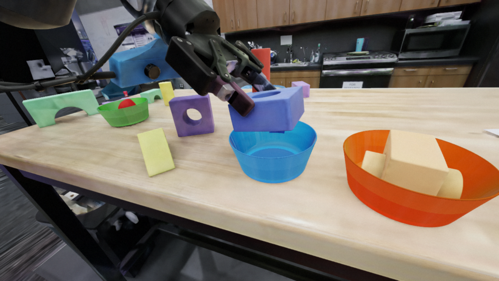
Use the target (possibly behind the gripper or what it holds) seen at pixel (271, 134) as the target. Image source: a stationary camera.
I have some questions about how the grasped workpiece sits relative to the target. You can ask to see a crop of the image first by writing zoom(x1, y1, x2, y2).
zoom(170, 60, 350, 240)
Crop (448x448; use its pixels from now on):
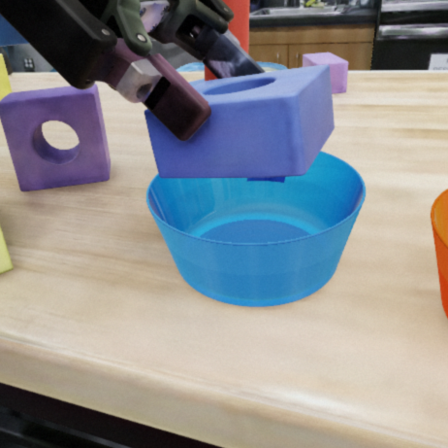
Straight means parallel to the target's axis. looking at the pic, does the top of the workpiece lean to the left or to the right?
left
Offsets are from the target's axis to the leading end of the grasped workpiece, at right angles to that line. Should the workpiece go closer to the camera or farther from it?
Closer
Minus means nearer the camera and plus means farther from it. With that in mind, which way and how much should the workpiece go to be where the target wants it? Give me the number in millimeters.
-6 mm
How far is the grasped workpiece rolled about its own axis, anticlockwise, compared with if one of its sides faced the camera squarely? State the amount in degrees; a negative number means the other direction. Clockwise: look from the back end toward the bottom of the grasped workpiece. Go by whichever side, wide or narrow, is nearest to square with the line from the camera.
-22
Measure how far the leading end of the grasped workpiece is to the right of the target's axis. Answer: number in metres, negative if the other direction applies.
0.000
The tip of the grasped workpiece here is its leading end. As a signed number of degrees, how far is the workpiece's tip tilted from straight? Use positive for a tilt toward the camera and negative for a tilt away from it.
+5°
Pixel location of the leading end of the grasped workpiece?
(251, 153)
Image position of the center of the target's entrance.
(252, 184)
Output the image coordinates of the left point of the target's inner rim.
(149, 187)
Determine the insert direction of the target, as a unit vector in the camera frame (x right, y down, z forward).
[0.08, 0.88, 0.47]
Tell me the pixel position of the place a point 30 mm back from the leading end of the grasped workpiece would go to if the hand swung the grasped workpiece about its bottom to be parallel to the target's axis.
(250, 99)
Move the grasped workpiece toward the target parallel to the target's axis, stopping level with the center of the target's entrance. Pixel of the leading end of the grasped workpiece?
(252, 180)
